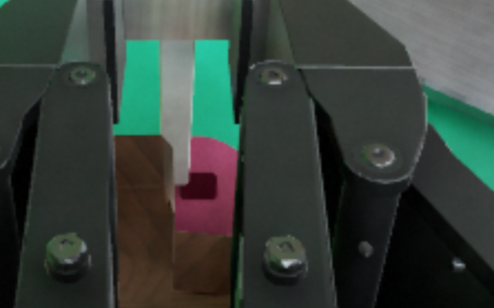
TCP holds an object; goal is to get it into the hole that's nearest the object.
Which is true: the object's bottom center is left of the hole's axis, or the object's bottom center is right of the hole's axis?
left

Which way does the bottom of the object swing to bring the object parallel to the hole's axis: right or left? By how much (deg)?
1° left

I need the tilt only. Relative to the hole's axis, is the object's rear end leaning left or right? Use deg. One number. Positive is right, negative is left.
-1

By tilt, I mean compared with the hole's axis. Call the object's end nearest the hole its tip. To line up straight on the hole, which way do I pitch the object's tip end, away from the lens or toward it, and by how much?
Away from the lens, 2°

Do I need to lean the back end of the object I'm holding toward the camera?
Yes.

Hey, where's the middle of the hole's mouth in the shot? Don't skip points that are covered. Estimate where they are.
(198, 186)

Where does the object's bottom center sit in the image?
(174, 180)

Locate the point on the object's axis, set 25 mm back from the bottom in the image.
(175, 128)

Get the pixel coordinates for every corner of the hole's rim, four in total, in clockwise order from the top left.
(178, 172), (216, 172), (218, 199), (179, 200)

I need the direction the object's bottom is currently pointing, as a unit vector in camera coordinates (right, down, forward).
[0.01, 0.64, 0.77]

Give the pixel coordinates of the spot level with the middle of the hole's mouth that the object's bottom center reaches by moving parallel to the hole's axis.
(174, 184)

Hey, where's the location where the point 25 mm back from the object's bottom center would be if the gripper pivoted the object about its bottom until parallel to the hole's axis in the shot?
(176, 131)
